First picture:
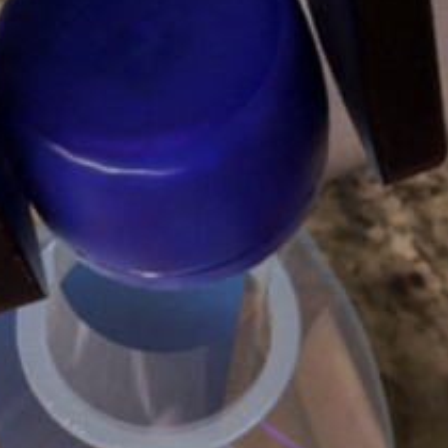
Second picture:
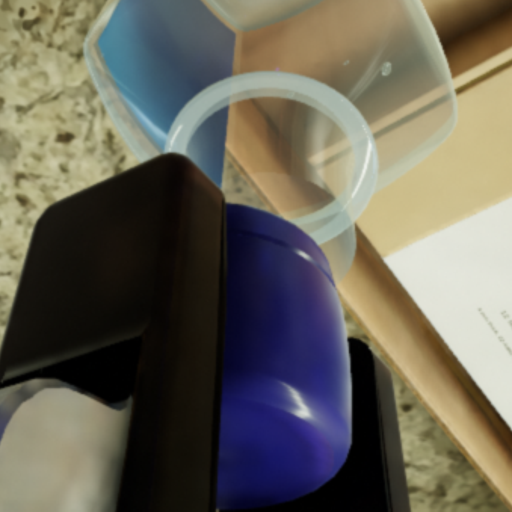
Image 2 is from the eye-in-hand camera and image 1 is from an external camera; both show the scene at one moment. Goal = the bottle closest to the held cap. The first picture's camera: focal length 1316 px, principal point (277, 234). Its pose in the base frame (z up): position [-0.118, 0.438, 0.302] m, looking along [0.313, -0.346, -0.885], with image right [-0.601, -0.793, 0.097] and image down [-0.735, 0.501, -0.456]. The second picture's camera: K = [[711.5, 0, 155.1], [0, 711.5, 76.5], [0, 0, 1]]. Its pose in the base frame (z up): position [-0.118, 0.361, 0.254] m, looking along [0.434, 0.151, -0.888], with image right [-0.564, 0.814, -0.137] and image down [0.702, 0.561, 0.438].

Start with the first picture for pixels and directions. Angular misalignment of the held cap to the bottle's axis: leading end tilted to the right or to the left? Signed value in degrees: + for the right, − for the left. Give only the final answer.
12
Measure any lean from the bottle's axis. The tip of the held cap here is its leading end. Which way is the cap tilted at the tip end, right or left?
Right
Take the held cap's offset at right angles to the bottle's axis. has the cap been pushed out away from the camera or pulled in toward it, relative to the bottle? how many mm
pushed out away from the camera, 7 mm
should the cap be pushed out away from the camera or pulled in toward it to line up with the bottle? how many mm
pulled in toward the camera, 7 mm
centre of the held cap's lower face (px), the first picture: (183, 161)
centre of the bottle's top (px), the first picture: (163, 252)
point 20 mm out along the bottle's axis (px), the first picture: (168, 154)
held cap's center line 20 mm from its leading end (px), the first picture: (143, 48)
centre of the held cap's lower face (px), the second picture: (210, 277)
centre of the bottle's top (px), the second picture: (268, 244)
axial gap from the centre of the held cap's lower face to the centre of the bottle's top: 0.007 m
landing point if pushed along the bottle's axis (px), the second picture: (214, 243)
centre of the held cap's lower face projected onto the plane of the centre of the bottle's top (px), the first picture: (181, 193)
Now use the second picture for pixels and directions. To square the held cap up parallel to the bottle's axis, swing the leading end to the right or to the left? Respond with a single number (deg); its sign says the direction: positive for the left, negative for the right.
-3
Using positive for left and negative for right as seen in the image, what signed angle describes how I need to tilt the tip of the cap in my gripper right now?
-3°
